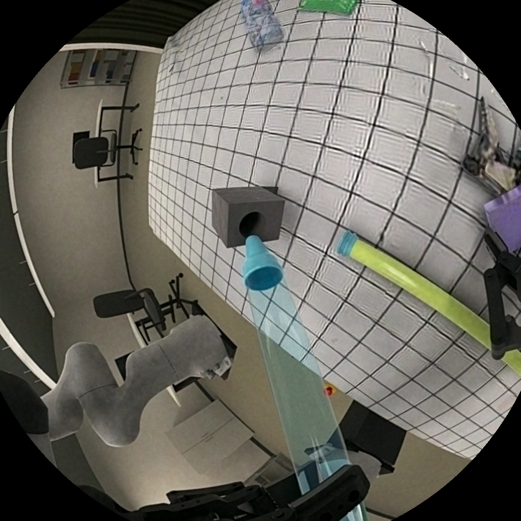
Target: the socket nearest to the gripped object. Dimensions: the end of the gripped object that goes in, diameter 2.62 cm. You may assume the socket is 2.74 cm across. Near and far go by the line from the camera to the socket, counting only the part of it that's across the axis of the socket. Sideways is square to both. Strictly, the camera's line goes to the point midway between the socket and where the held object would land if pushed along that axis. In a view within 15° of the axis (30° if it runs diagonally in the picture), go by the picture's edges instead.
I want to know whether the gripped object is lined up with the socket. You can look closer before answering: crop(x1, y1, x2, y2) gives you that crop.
crop(210, 170, 390, 350)
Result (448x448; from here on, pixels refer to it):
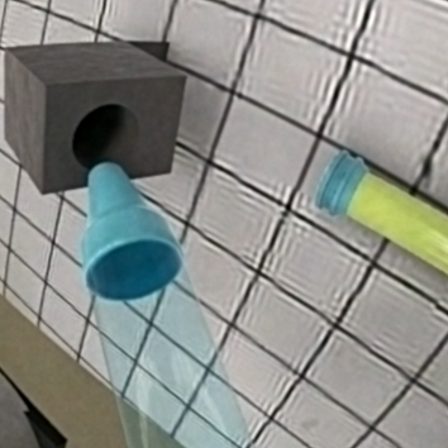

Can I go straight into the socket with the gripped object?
Not yet. Swing the gripped object's rear end 17 deg to the right, pivoting on its leading end. Shift the gripped object 9.5 mm to the right and 4.9 mm nearer to the camera. Then guide it straight in.
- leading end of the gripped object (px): x=105, y=174
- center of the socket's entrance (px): x=106, y=138
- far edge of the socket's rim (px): x=125, y=159
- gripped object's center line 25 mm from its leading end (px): x=120, y=223
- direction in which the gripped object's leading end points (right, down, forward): [-0.23, -0.72, 0.66]
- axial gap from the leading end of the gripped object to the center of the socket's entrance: 8.6 mm
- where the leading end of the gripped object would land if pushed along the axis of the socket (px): x=95, y=163
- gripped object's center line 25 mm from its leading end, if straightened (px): x=138, y=210
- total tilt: 17 deg
